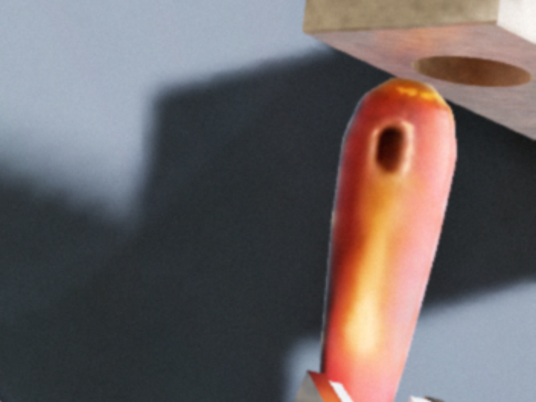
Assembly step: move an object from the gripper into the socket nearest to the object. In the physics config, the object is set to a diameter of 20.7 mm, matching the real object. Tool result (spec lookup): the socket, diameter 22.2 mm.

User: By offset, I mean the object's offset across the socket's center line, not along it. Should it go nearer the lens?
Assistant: No

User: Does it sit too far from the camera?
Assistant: No.

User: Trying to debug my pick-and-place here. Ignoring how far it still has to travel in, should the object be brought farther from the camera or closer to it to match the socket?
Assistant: Farther

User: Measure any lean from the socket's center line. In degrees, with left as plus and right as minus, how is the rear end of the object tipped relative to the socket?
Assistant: +3°

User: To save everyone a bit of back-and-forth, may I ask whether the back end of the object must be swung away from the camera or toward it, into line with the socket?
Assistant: Toward

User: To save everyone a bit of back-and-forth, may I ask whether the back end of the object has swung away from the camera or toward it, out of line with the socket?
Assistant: Away

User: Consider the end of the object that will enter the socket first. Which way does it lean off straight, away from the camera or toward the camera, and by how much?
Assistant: Toward the camera, 5°

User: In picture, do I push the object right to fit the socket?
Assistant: Yes

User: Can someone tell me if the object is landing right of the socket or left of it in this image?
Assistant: It's landing left of it.
